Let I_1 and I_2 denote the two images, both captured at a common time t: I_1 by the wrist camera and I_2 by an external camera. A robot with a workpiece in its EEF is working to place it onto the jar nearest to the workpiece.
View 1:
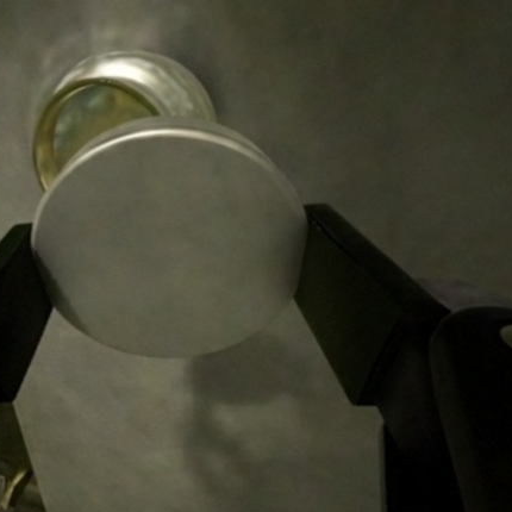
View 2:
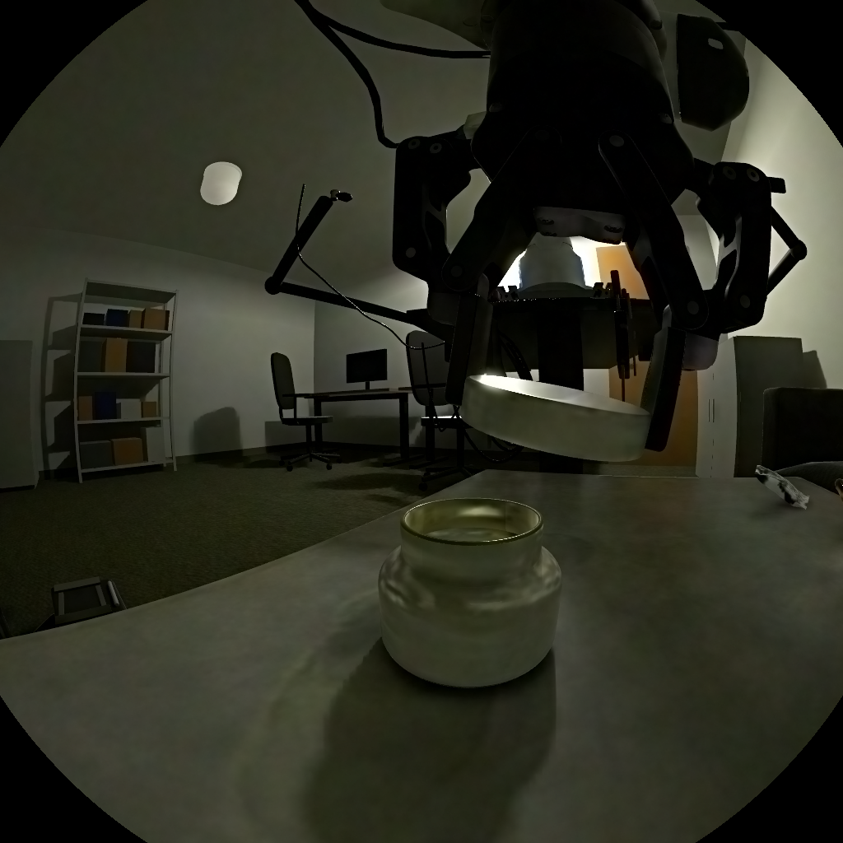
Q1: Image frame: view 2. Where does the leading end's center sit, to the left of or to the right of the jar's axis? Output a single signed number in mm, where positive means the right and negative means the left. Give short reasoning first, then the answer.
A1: Leading end at (552, 429), jar at (471, 515)
Gap along the axis ≈ 36.9 mm
Pushed straight on, it lands at (548, 533)
Its miss has a component of 77.0 px to the right
Scale that way ≈ 2.59 px/mm
Offset = 77.0 / 2.59 = 29.7 mm
=> 29.7
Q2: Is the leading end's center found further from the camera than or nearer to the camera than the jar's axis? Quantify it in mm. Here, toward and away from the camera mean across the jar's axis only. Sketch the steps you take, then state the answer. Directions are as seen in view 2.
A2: View 2: leading end at (552, 429), jar at (471, 515)
View 1: leading end at (164, 243), jar at (99, 167)
Let g be the gap along the axis, d the offset away from view 2's camera, and s the offset to the right in view 2
s ≈ 29.7 mm
In view 2 it looks 28.3 mm out along the axis: 0.95 g + 0.31 d - 0.03 s = 28.3
In view 1 it looks 25.4 mm across the axis (down is positive): -0.97 d + 0.23 s = 25.4
Solving: g = 37.0 mm, d = -19.1 mm
=> 19.1 mm nearer
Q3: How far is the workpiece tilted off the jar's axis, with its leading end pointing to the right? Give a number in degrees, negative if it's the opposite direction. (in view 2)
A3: -11
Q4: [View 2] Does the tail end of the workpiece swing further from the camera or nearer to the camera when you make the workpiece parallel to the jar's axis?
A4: Further
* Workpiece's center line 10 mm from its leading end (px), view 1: (164, 265)
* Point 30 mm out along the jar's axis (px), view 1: (60, 190)
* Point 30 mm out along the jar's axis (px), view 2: (472, 443)
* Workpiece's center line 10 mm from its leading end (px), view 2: (558, 400)
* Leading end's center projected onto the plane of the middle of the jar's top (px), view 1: (185, 200)
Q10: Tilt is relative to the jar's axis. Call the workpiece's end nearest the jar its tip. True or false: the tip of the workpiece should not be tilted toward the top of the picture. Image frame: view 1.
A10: True
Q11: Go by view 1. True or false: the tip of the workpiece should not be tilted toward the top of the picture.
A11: True
